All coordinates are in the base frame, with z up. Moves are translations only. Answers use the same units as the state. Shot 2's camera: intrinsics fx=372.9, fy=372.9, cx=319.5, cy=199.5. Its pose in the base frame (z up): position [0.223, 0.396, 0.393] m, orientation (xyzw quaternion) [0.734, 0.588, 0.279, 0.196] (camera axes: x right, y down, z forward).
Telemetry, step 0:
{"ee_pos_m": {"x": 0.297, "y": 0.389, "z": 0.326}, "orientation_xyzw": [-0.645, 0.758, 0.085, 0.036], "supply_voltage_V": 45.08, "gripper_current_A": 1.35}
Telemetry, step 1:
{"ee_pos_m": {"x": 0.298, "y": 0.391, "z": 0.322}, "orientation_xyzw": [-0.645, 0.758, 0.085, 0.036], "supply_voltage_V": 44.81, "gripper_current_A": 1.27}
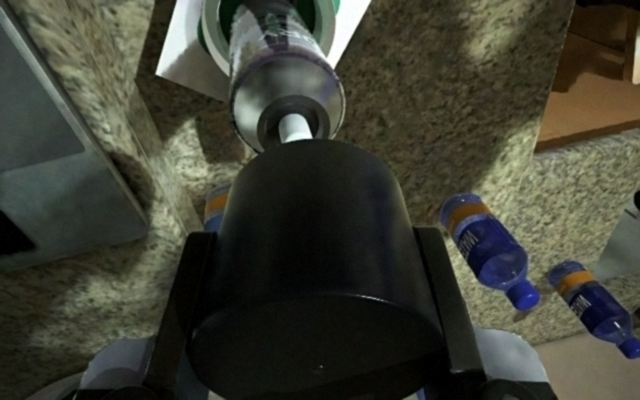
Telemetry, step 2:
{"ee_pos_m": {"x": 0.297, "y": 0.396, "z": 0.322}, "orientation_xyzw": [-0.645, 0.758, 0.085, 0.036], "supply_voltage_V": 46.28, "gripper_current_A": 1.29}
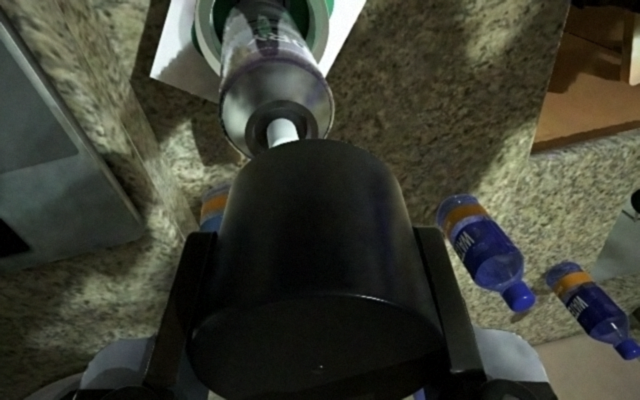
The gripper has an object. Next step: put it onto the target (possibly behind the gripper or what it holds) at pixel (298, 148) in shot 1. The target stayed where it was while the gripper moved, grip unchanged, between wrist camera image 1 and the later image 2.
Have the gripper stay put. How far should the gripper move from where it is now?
{"x": 0.000, "y": 0.000, "z": 0.000}
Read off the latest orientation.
[-0.645, 0.758, 0.085, 0.036]
